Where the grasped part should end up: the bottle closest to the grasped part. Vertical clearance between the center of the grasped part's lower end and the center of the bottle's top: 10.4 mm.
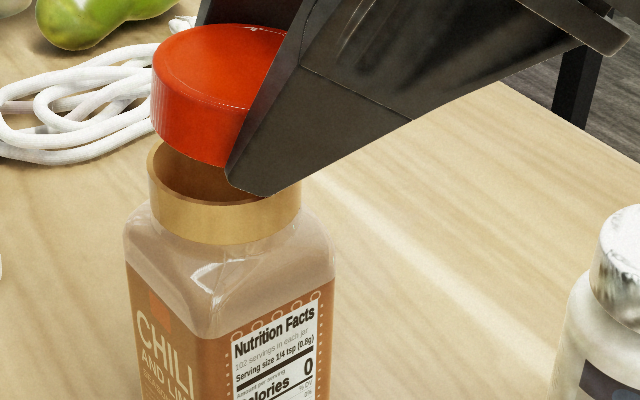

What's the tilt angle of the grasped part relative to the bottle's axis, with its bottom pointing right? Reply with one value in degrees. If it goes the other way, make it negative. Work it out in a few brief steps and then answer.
Bottom at (246, 120)
10 mm back along its center line: (251, 81)
If it were straight, that would be at (245, 81)
The difference has a component of 5.3 px right
At about 4.5 px/mm, that's 5.3 / 4.5 = 1.2 mm
Its tail end leans asin(1.2 / 10) = 7° that way, so its bottom points left
Final answer: -7
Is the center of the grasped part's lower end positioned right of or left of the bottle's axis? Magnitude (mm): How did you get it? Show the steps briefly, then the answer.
Bottom at (246, 120), bottle at (223, 159)
Gap along the axis ≈ 10.4 mm
Pushed straight on, it lands at (247, 158)
Its miss has a component of 24.3 px right
Scale that way ≈ 4.27 px/mm
Offset = 24.3 / 4.27 = 5.7 mm
Final answer: 5.7 mm right
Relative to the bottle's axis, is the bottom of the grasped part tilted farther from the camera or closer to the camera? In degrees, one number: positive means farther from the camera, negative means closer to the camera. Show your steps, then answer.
Bottom at (246, 120)
10 mm back along its center line: (251, 81)
If it were straight, that would be at (245, 81)
The difference has a component of 0.3 px farther from the camera
At about 2.15 px/mm, that's 0.3 / 2.15 = 0.1 mm
Its tail end leans asin(0.1 / 10) = 1° that way, so its bottom points closer to the camera
Final answer: -1
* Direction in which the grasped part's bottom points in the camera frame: [-0.14, 0.82, 0.55]
